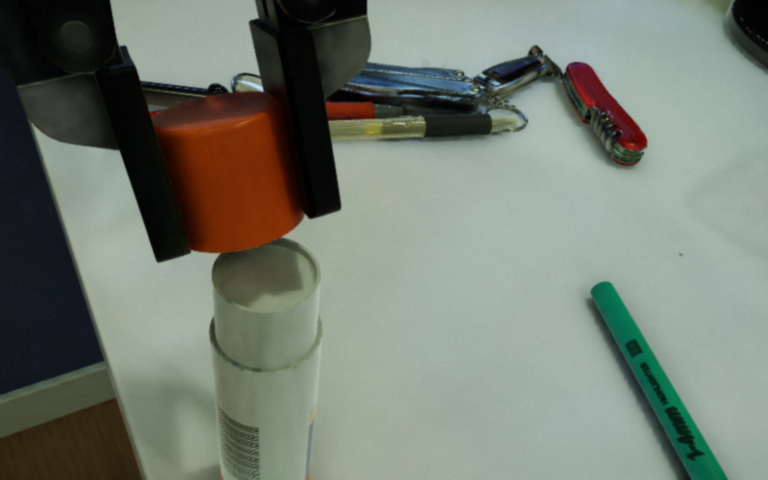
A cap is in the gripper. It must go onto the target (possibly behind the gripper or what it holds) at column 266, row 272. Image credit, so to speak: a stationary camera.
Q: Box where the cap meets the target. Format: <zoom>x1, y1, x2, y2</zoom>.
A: <zoom>130, 10, 470, 350</zoom>
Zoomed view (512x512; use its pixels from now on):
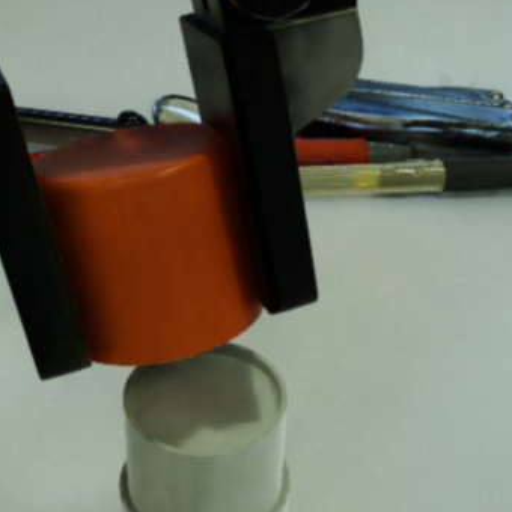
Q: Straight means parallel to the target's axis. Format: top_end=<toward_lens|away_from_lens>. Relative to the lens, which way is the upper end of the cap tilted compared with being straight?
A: top_end=away_from_lens
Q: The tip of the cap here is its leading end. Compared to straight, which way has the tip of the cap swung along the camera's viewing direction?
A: Toward the camera
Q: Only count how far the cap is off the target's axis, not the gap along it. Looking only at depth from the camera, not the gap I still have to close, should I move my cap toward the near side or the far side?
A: Toward the near side.
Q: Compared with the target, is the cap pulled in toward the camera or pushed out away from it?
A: Pushed out
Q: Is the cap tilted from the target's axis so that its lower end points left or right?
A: right
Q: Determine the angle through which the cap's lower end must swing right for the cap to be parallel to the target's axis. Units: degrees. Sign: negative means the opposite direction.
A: -11.1
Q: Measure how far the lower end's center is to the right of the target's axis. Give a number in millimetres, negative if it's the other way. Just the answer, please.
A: -5.2
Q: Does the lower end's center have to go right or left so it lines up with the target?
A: right
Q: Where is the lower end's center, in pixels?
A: [168, 321]
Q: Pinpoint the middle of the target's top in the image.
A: [206, 394]
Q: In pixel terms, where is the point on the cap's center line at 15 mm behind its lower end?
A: [144, 221]
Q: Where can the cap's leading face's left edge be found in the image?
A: [71, 339]
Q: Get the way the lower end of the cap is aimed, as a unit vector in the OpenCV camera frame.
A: [0.13, 0.89, 0.45]
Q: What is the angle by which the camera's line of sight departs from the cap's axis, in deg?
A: 67.1
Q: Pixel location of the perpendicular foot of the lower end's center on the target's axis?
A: [206, 339]
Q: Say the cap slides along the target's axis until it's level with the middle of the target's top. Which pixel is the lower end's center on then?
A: [170, 376]
